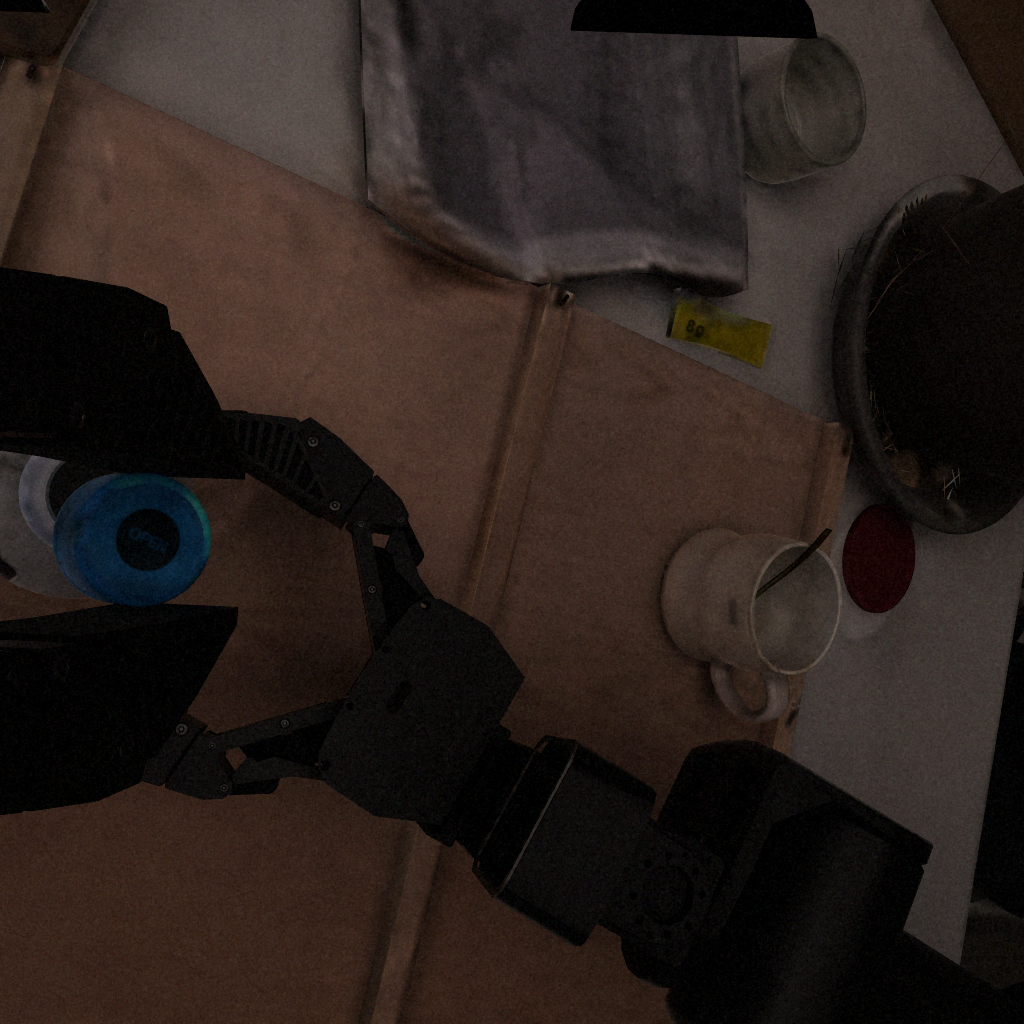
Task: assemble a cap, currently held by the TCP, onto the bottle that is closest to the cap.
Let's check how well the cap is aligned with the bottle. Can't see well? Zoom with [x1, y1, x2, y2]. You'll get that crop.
[10, 380, 290, 660]
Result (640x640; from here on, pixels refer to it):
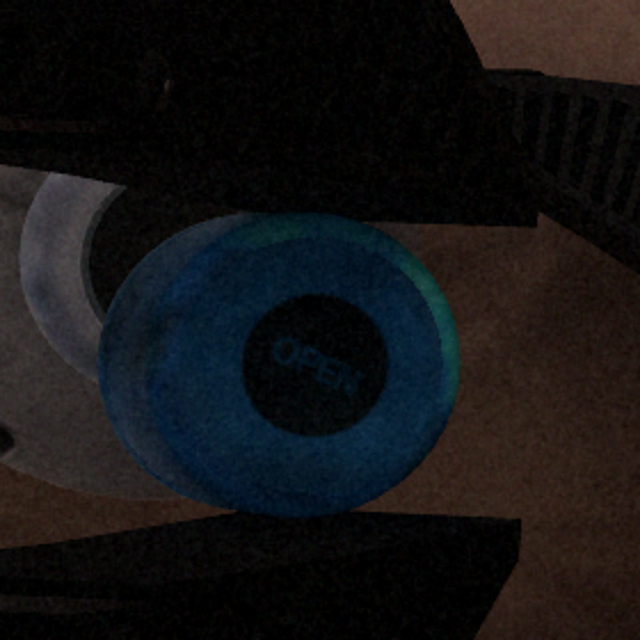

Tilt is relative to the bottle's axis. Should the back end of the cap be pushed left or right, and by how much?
Left, 11°

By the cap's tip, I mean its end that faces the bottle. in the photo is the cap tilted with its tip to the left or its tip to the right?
left

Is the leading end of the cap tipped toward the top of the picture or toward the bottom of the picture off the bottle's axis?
Down

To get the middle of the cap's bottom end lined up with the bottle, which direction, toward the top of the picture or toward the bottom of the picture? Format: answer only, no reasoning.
Up
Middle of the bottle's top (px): (202, 263)
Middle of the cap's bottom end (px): (258, 361)
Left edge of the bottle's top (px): (69, 265)
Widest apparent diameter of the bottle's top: 256 px
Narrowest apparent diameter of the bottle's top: 230 px
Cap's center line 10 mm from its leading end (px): (291, 363)
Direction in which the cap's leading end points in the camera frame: [-0.67, 0.00, 0.74]
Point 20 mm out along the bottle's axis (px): (224, 269)
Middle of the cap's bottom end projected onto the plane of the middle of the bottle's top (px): (245, 354)
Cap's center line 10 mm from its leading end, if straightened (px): (272, 368)
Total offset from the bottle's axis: 10.8 mm
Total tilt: 11°
